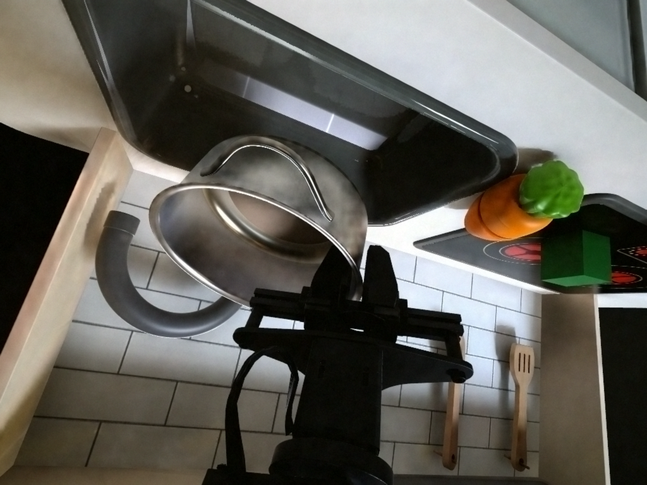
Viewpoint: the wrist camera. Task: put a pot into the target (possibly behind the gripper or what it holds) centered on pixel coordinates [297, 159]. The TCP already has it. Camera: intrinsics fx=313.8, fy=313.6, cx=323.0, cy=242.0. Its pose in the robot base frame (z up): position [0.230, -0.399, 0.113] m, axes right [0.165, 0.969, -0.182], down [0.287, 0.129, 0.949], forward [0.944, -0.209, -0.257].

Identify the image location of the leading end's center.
(286, 203)

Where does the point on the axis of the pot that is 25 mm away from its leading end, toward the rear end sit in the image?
(272, 231)

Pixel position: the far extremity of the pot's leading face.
(273, 241)

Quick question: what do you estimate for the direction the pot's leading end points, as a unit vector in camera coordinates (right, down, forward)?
[0.27, -0.77, 0.58]

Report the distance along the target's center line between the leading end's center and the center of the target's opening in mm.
33.4 mm

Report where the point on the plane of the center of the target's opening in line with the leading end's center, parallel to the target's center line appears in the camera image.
(296, 158)

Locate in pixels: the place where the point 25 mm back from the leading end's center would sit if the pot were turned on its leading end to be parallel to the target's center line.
(278, 239)

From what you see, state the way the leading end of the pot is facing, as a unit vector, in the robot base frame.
[0.38, 0.04, -0.93]

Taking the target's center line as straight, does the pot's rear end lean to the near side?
yes

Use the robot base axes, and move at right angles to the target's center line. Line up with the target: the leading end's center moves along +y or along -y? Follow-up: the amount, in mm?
0.5 mm +y

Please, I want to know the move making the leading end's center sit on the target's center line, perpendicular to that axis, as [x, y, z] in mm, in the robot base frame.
[0.9, 0.5, 0.0]

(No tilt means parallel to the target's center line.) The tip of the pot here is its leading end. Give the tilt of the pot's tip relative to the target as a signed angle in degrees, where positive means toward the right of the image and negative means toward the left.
+9.8°

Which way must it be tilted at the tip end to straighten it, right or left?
left

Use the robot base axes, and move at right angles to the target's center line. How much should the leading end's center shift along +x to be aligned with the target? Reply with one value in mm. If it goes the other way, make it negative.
0.9

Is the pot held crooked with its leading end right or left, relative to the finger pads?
right

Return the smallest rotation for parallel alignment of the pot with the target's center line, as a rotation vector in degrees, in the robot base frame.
[-2, 22, 0]
